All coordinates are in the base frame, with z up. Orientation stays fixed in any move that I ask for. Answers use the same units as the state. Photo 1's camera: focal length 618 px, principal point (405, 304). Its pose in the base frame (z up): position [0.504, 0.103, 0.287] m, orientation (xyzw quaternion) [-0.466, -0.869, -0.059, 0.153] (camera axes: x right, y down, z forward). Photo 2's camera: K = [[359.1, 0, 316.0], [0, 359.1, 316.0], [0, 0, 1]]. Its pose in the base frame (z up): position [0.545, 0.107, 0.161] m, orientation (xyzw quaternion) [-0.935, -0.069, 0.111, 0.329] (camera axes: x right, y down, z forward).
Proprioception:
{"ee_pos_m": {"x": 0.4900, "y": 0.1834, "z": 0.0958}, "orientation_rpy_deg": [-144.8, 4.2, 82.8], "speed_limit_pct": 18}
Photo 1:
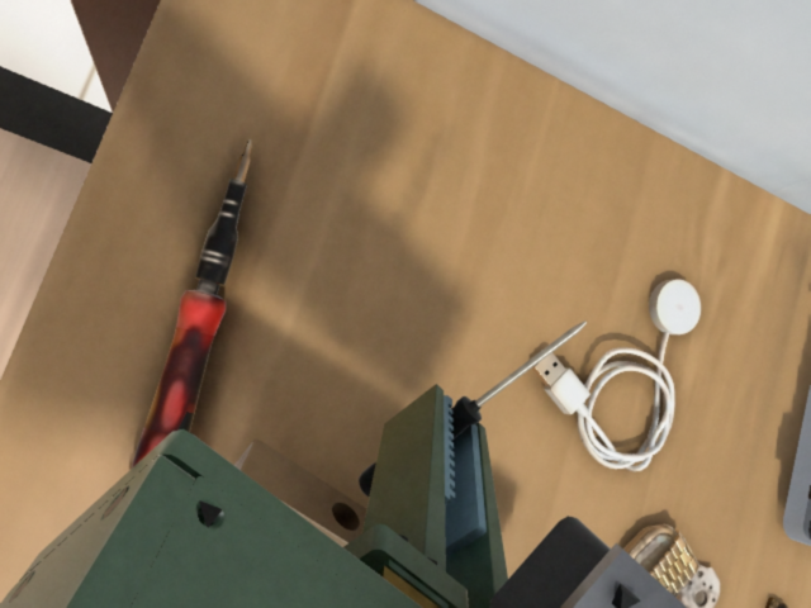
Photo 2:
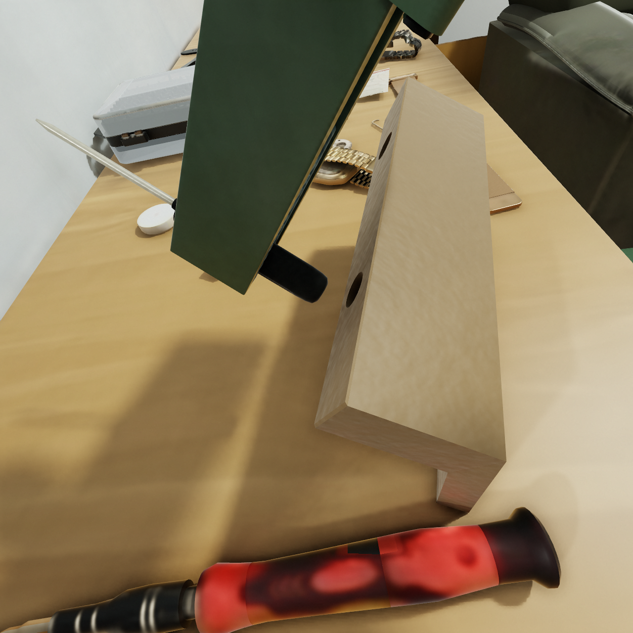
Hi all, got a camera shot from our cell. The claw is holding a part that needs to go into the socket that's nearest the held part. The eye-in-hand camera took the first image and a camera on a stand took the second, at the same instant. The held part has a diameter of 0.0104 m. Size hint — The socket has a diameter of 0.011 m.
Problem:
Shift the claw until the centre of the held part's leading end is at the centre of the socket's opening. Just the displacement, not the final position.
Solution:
{"x": 0.0106, "y": -0.0028, "z": 0.0045}
